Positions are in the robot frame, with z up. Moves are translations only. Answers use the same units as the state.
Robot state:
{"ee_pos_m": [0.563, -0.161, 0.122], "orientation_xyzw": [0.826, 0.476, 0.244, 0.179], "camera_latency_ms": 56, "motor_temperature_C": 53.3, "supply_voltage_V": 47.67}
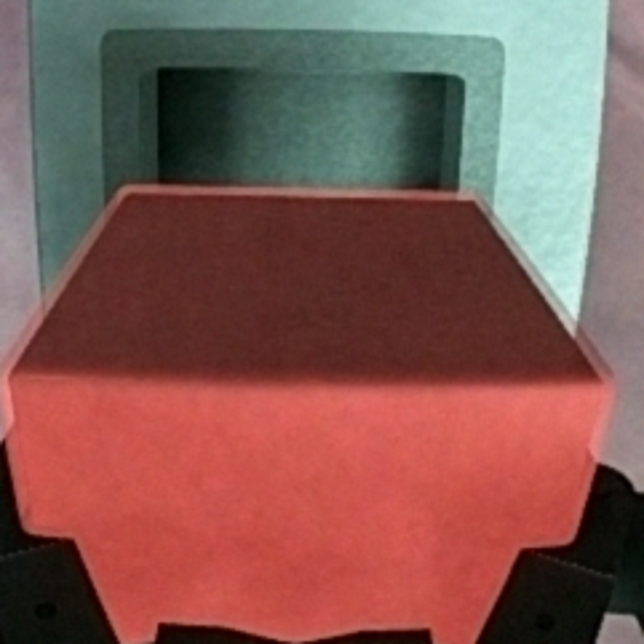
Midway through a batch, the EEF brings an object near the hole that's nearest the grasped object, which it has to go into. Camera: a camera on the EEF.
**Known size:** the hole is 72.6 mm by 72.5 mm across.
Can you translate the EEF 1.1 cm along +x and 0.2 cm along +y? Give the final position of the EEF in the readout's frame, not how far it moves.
[0.574, -0.159, 0.122]
